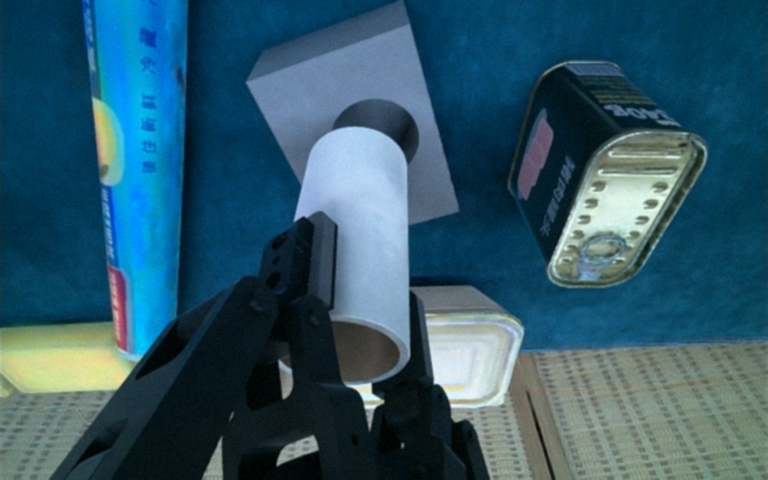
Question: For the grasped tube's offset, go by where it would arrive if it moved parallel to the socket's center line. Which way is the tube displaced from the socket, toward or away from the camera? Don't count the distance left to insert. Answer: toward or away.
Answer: toward

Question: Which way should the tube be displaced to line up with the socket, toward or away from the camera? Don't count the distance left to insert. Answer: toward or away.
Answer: away

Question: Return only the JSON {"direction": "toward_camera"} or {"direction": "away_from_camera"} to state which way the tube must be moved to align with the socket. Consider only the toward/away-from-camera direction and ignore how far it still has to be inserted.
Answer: {"direction": "away_from_camera"}

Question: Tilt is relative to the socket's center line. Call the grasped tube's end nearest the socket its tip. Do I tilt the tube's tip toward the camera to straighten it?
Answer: No.

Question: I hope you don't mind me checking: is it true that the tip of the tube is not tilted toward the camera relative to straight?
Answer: No

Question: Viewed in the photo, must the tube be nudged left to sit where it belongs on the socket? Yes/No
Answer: No

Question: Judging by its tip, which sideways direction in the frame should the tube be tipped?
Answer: Left
